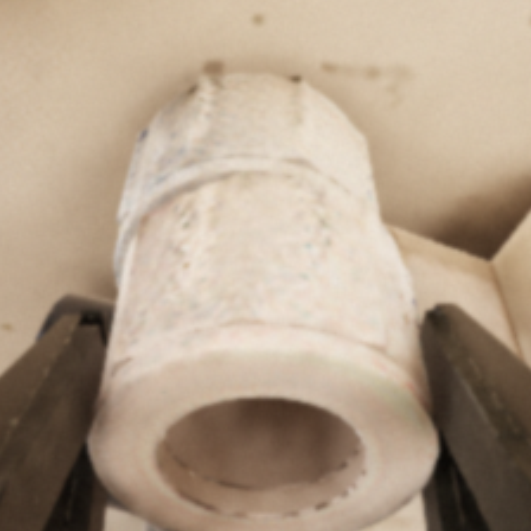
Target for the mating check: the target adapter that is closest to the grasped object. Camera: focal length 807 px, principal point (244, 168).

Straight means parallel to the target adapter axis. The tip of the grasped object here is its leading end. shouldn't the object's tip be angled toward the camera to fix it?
no
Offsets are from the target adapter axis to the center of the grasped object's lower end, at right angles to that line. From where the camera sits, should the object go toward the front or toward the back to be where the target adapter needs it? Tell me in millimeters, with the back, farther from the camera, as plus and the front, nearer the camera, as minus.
+2.3 mm
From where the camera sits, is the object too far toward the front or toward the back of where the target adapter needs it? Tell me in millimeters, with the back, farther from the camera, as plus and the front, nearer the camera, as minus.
-2.3 mm
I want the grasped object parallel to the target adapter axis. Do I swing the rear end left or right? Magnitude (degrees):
0°
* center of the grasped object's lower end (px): (262, 283)
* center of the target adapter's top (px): (247, 280)
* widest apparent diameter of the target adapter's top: 269 px
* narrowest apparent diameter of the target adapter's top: 201 px
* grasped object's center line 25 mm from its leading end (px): (262, 447)
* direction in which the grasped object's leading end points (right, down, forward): [0.02, -0.61, 0.79]
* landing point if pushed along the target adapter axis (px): (263, 268)
